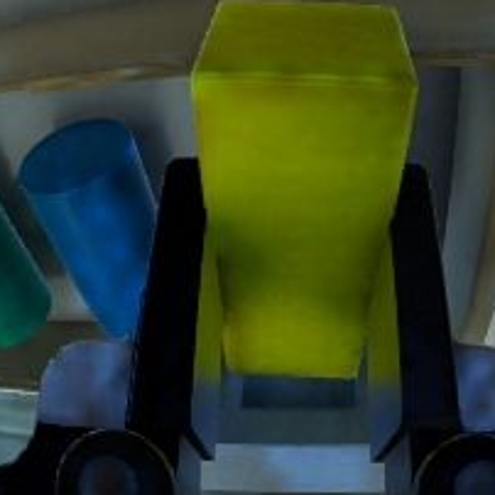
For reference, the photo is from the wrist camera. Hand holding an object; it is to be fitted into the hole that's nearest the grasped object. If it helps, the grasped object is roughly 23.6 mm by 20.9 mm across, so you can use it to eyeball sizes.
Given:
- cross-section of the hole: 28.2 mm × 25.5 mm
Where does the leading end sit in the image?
[293, 330]
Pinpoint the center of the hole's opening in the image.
[293, 357]
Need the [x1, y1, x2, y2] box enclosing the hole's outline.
[225, 310, 358, 408]
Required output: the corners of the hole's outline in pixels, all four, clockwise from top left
[237, 312], [355, 310], [358, 407], [225, 408]
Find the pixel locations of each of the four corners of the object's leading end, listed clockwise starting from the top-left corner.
[237, 284], [353, 290], [356, 381], [226, 374]
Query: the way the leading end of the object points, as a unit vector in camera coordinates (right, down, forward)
[-0.01, 0.67, 0.74]
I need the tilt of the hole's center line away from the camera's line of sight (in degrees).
32 degrees
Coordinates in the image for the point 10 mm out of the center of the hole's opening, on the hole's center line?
[289, 332]
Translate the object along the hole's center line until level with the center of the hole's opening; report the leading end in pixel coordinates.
[300, 377]
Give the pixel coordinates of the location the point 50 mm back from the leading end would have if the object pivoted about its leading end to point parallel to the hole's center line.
[259, 103]
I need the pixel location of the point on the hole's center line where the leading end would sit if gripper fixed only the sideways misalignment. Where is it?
[285, 309]
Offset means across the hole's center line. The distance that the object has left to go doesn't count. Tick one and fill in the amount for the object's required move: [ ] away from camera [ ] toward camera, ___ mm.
Away from camera, 5.4 mm
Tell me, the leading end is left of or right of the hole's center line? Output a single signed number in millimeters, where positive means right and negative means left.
0.9
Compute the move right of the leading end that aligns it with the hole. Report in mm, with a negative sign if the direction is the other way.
-0.9
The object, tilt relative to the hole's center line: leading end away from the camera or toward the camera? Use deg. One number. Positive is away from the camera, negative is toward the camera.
2
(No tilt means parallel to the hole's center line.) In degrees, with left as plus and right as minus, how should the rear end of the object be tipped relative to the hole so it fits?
+6°
